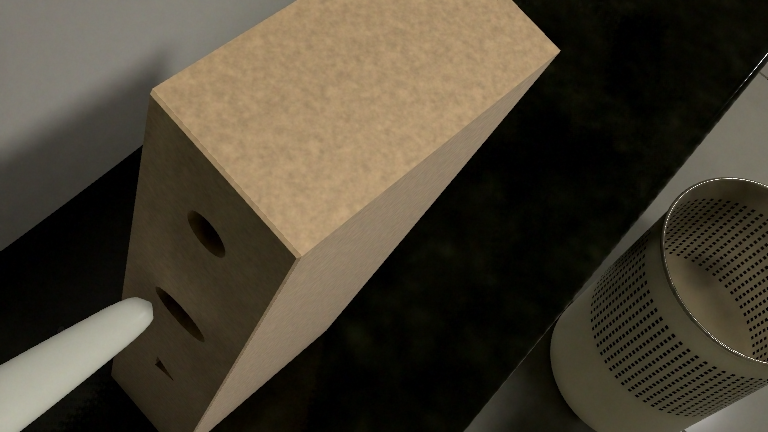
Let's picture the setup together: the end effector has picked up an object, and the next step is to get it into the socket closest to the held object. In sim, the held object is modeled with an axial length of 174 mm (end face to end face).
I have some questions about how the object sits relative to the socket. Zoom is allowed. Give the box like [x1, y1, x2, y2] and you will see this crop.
[0, 152, 280, 432]
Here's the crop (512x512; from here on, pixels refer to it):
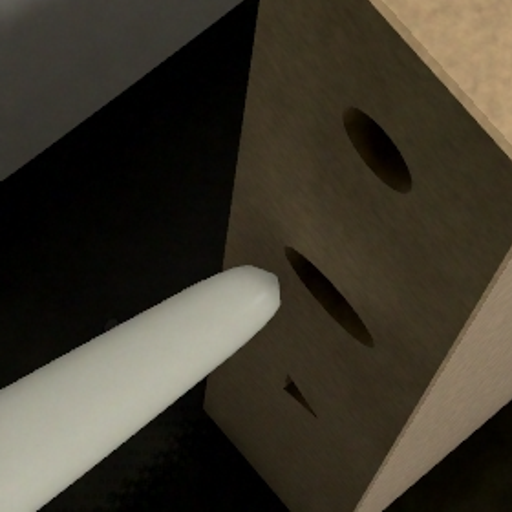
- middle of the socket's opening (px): (328, 297)
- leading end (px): (274, 278)
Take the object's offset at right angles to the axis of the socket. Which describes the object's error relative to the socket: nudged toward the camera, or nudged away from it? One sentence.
It's nudged away from the camera.
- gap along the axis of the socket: 2.8 mm
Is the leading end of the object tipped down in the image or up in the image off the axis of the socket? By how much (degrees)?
3 degrees down
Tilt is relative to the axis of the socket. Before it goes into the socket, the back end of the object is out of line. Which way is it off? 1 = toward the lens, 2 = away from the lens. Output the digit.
1
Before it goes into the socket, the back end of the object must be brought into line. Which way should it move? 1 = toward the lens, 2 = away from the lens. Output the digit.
2
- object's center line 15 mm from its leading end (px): (153, 358)
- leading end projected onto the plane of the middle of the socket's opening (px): (296, 261)
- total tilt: 11 degrees
